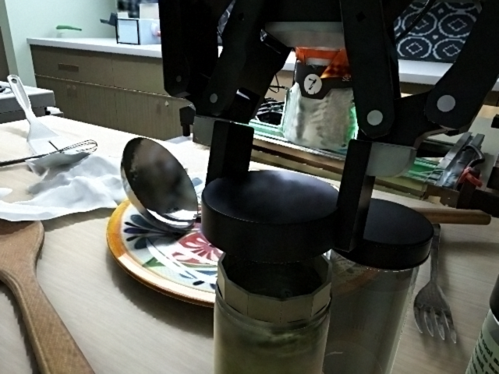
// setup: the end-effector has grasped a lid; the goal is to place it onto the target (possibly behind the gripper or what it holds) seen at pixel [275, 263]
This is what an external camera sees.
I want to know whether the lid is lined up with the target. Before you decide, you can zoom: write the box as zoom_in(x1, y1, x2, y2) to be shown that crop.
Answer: zoom_in(150, 110, 400, 360)
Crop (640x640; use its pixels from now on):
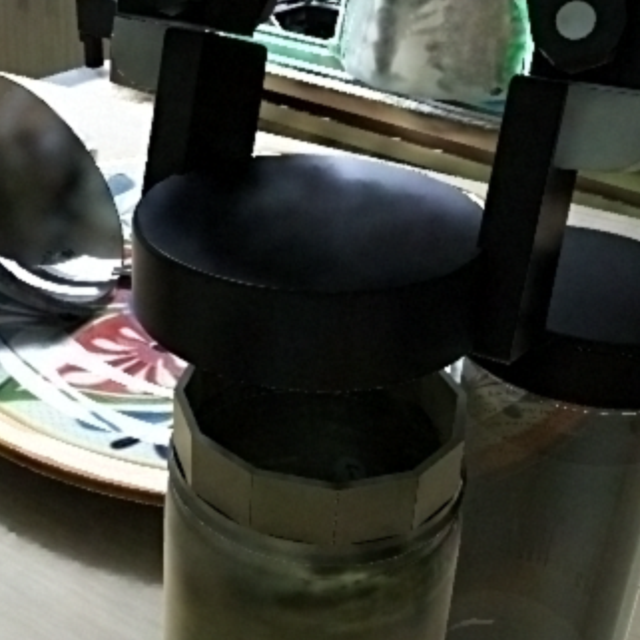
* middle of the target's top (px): (321, 392)
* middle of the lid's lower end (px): (308, 295)
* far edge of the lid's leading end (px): (315, 226)
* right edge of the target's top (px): (469, 406)
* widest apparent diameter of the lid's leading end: 355 px
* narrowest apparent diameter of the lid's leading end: 166 px
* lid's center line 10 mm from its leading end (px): (311, 232)
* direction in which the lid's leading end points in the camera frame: [-0.02, 0.93, 0.37]
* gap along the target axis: 17.4 mm
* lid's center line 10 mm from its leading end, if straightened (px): (313, 232)
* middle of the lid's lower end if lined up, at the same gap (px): (329, 292)
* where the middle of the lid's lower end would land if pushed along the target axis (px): (301, 396)
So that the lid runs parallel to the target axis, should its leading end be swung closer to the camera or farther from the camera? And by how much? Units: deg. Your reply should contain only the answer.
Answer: farther, 1°
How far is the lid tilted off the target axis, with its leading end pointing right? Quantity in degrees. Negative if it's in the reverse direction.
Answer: 1
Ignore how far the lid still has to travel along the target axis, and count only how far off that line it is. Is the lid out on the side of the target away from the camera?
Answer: No
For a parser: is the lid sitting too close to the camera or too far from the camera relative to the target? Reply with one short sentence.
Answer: It is too close to the camera.
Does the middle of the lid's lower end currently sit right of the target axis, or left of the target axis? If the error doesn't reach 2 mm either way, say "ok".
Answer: left
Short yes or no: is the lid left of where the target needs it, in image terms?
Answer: Yes
